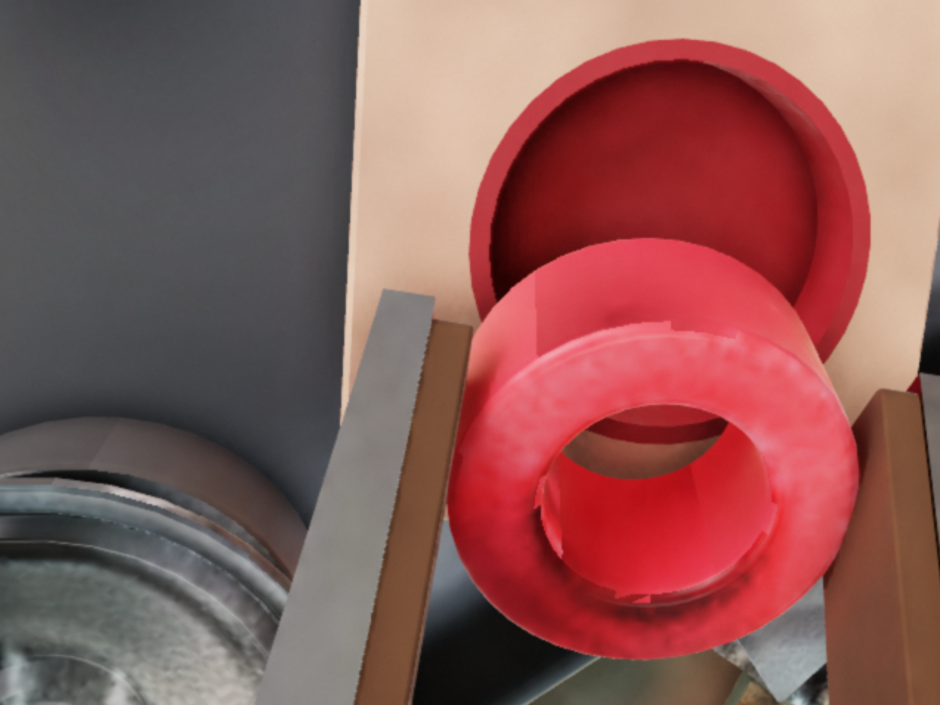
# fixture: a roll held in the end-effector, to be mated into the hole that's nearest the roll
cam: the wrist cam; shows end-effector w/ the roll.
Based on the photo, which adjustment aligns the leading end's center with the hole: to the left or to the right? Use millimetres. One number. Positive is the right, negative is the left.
5
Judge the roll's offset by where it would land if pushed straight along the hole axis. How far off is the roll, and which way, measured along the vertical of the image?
11 mm toward the bottom
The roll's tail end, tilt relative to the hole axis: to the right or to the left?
Left
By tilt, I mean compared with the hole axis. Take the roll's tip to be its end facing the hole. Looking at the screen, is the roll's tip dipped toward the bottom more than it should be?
No
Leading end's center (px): x=638, y=398
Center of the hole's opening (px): x=677, y=249
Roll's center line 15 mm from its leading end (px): x=657, y=505
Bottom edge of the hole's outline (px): x=676, y=426
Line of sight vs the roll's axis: 32.3 degrees
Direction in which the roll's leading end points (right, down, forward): [-0.10, -0.42, 0.90]
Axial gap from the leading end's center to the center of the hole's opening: 8 mm
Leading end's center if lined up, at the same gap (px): x=699, y=267
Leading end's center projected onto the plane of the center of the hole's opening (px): x=621, y=371
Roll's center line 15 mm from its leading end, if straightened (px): x=681, y=464
